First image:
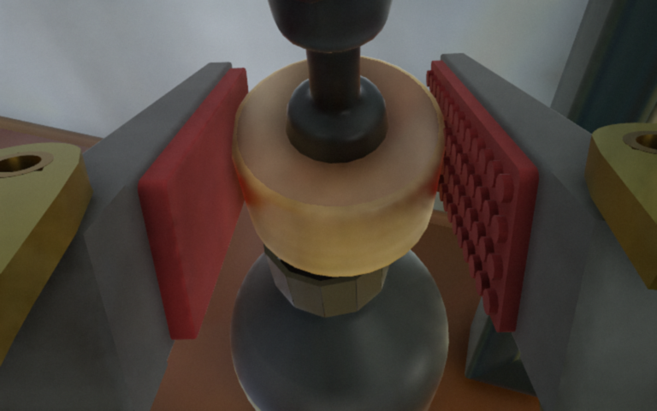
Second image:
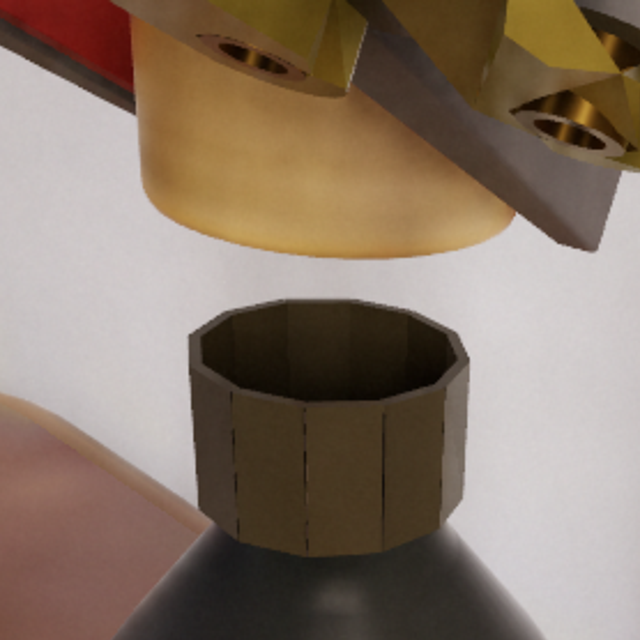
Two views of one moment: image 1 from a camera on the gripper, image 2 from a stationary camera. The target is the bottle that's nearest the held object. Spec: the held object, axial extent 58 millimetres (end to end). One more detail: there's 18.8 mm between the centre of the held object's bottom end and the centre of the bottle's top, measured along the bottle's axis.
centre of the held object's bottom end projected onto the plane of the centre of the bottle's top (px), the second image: (336, 371)
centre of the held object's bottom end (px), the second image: (335, 202)
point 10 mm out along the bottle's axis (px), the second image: (328, 263)

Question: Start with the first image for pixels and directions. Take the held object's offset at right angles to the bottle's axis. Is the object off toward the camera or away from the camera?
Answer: toward the camera
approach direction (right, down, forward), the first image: [0.06, 0.55, 0.83]

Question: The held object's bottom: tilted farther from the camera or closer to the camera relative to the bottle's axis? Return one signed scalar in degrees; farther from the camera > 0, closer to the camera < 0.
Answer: -0.5
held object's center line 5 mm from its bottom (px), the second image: (335, 153)
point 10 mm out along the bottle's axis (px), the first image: (322, 202)
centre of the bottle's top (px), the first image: (325, 225)
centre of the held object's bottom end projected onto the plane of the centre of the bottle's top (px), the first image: (343, 243)
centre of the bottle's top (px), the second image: (329, 347)
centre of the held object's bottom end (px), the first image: (340, 197)

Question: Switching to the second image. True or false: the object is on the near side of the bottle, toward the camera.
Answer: True

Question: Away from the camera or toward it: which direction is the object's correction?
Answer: Away from the camera.
